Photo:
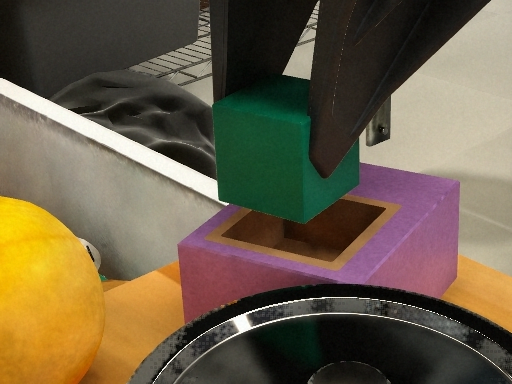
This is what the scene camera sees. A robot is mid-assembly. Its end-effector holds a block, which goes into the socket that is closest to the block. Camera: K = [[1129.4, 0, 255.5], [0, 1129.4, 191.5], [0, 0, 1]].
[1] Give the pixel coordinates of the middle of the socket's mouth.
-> (304, 221)
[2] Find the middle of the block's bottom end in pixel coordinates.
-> (289, 193)
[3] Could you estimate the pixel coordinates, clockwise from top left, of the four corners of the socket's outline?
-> (219, 236), (281, 186), (387, 208), (331, 262)
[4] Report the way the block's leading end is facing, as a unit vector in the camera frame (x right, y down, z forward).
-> [0.05, 0.90, 0.43]
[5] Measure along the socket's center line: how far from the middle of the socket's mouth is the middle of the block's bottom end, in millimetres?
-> 8.1 mm
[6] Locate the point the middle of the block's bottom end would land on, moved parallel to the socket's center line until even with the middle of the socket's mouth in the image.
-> (290, 218)
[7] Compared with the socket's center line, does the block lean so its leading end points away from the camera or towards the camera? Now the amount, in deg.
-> Towards, 1°
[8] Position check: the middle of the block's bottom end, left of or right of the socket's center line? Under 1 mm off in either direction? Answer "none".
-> Left
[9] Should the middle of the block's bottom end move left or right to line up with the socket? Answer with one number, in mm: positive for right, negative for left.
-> 3.9
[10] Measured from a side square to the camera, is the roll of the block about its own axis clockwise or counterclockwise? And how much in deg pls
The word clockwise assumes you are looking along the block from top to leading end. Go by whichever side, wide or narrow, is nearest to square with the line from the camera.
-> Clockwise, 35°
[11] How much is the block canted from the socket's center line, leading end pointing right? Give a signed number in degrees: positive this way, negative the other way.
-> 0
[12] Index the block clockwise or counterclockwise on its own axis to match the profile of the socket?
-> Counterclockwise
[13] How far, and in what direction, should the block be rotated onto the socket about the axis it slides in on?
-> 5 degrees counterclockwise
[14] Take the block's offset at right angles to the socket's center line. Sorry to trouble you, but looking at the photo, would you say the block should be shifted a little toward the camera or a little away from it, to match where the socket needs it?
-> toward
